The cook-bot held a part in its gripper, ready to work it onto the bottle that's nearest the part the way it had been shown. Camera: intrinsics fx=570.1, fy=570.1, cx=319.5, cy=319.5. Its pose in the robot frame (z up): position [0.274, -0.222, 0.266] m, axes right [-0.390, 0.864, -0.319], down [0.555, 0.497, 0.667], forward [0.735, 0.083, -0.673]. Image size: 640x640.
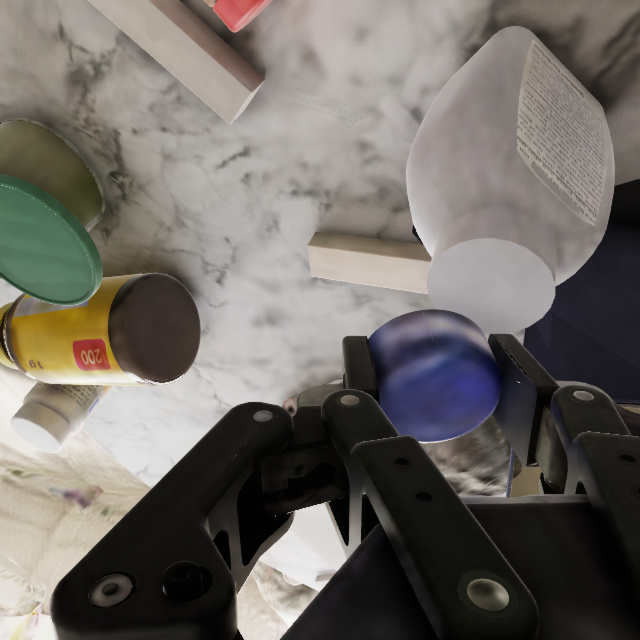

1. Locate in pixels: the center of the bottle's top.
(487, 289)
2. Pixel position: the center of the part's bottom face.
(423, 360)
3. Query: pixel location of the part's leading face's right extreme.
(487, 361)
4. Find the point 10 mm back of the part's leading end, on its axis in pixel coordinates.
(428, 384)
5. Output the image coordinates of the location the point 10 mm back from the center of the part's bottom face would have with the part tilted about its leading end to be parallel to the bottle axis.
(416, 385)
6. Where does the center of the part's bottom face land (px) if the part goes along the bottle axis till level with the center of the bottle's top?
(433, 323)
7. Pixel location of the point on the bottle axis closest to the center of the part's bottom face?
(480, 328)
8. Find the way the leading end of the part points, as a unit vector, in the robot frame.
[0.24, -0.25, -0.94]
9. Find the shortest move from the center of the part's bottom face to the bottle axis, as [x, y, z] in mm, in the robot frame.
[-21.9, 4.7, 0.0]
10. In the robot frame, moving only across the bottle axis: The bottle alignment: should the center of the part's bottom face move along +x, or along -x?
-x
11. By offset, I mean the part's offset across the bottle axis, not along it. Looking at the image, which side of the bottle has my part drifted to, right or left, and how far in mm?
Left, 13.2 mm
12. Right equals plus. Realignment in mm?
13.2 mm
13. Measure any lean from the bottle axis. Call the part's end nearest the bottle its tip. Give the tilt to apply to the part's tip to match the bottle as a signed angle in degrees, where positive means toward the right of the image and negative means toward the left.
+19°
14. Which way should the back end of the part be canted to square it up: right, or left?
It should be canted left.
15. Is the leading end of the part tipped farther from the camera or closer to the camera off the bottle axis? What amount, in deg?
7° farther
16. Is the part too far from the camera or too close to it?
Too far from the camera, by 18.0 mm.
